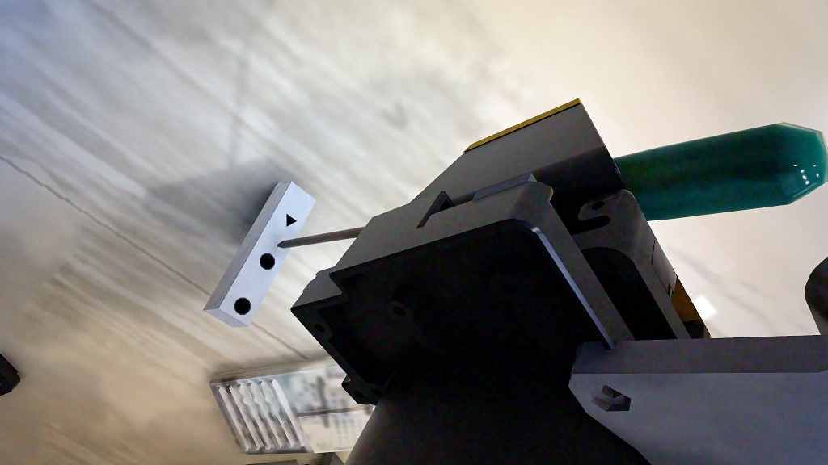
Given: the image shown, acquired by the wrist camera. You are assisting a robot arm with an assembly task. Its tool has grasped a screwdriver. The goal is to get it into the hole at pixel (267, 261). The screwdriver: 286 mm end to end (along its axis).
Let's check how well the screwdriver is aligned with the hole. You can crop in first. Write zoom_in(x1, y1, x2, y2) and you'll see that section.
zoom_in(220, 210, 320, 310)
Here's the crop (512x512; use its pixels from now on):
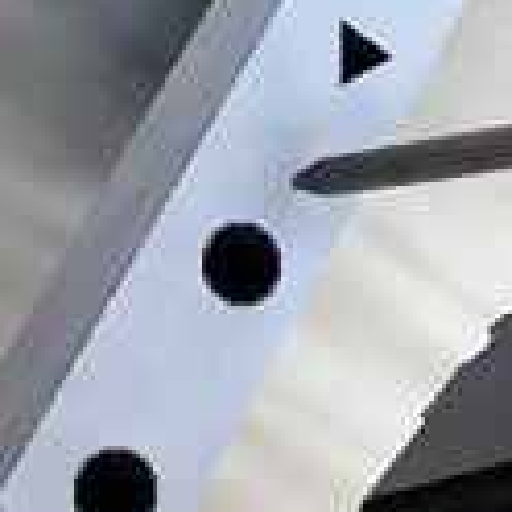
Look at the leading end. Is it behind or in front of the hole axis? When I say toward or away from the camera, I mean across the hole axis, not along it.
Behind
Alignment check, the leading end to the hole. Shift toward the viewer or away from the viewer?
Toward
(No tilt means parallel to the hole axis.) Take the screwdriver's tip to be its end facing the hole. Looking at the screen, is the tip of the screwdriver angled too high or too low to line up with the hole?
Too high
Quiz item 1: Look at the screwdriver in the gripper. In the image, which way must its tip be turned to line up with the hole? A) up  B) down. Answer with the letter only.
B
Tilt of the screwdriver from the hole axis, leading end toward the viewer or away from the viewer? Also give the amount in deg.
Away, 3°
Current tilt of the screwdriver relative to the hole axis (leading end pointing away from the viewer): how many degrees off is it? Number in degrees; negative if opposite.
3
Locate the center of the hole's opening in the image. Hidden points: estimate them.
[242, 263]
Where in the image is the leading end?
[295, 182]
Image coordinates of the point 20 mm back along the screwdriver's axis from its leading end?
[369, 170]
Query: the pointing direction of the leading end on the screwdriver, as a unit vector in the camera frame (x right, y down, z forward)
[-0.63, 0.09, 0.77]
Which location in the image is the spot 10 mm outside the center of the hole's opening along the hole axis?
[281, 254]
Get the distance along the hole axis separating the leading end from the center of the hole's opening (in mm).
1 mm
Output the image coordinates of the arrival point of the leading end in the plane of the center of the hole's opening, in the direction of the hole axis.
[290, 183]
